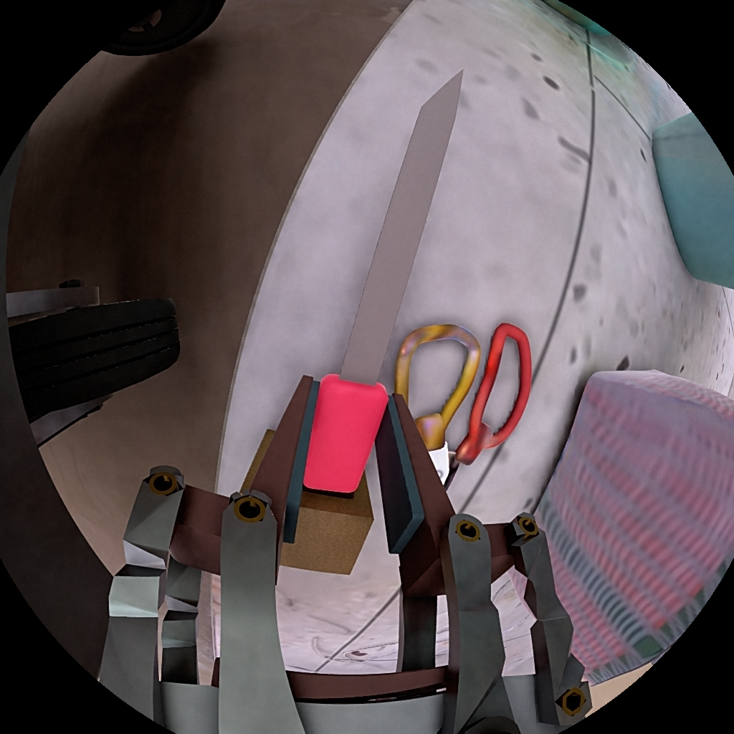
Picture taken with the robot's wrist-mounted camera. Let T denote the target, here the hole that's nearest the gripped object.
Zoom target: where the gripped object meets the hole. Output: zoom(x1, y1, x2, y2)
zoom(160, 270, 480, 590)
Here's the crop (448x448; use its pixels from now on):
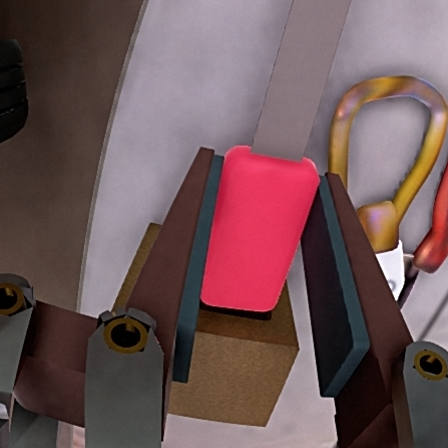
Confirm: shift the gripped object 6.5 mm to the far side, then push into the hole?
Not yet. Tilt the gripped object's tail end 10° to the far side, pivoting on its leading end. Twist it 3° clockwise, as seen from its tail end. Then make that move, and slide it straight in.
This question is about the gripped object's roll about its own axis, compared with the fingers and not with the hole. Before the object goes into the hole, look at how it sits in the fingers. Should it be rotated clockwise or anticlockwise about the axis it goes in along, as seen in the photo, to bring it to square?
It should be rotated clockwise.
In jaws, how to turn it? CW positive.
+3°
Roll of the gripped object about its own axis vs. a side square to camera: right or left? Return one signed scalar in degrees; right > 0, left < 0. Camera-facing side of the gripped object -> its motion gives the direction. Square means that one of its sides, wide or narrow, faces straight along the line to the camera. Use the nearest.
12
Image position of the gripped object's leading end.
[235, 300]
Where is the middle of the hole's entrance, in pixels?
[234, 305]
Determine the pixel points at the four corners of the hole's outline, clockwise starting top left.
[198, 288], [270, 301], [272, 321], [195, 308]
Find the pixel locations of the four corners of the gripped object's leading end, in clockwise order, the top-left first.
[202, 285], [268, 293], [270, 314], [200, 306]
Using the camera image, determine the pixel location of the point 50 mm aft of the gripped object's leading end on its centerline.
[268, 181]
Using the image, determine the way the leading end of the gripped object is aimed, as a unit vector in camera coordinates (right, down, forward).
[-0.26, 0.89, 0.38]
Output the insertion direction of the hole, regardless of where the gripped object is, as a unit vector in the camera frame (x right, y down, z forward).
[-0.27, 0.94, 0.21]
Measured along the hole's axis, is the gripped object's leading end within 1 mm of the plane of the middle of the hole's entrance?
No
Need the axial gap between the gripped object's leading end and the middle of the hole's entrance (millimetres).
7.4 mm
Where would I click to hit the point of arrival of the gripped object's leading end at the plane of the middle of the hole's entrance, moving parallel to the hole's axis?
[231, 315]
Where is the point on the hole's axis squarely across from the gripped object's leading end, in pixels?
[238, 290]
